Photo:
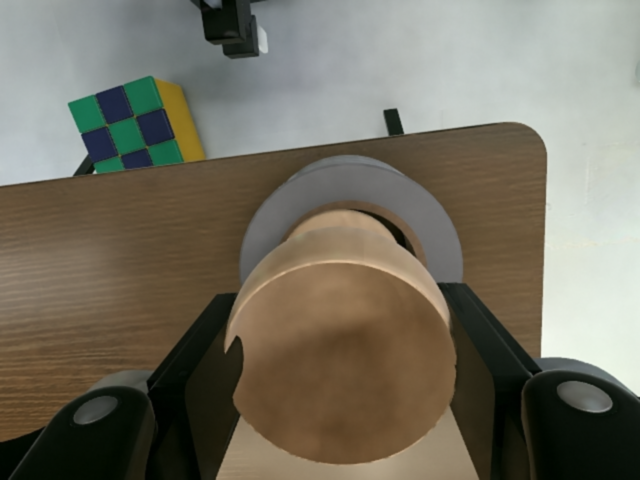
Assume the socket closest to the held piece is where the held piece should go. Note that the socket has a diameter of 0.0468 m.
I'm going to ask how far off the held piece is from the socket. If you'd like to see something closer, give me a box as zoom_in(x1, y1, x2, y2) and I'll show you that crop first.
zoom_in(150, 30, 500, 380)
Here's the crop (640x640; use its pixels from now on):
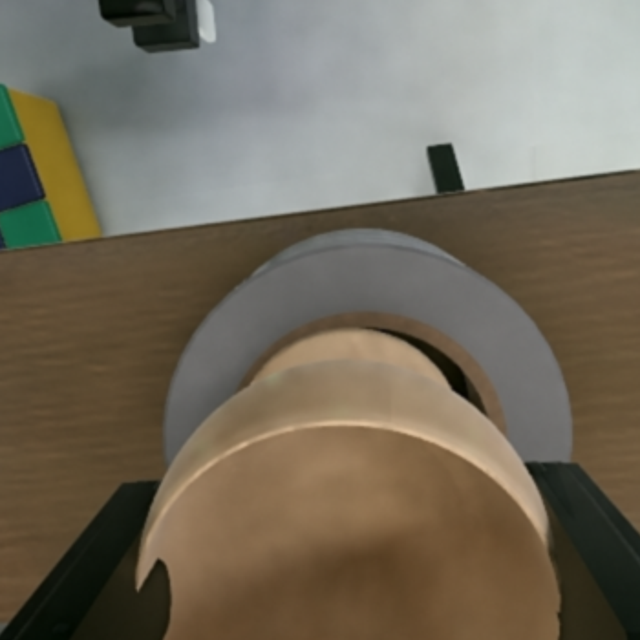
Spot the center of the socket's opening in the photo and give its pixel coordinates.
(364, 451)
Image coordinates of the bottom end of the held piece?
(349, 435)
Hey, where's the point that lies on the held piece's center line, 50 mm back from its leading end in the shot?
(345, 584)
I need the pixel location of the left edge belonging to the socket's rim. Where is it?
(239, 453)
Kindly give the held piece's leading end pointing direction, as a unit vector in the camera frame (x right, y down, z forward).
[0.06, -0.27, 0.96]
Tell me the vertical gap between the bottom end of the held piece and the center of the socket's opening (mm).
0.9 mm
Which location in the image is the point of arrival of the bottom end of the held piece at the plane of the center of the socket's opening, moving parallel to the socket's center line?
(349, 434)
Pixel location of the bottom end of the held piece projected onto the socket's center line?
(364, 452)
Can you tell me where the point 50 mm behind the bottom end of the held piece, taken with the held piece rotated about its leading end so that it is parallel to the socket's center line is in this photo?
(348, 584)
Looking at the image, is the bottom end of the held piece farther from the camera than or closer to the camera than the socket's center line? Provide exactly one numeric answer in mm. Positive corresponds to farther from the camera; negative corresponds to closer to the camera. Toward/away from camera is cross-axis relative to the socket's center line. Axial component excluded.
-3.4
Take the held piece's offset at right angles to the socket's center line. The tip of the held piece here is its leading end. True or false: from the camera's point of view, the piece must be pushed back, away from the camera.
True
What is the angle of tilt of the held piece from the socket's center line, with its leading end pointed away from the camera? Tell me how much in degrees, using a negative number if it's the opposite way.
0.1
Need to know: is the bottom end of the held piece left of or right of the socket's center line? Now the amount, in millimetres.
Left, 2.7 mm
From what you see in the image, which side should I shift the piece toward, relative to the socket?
The right
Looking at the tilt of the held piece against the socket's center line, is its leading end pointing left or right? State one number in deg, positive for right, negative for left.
0.3
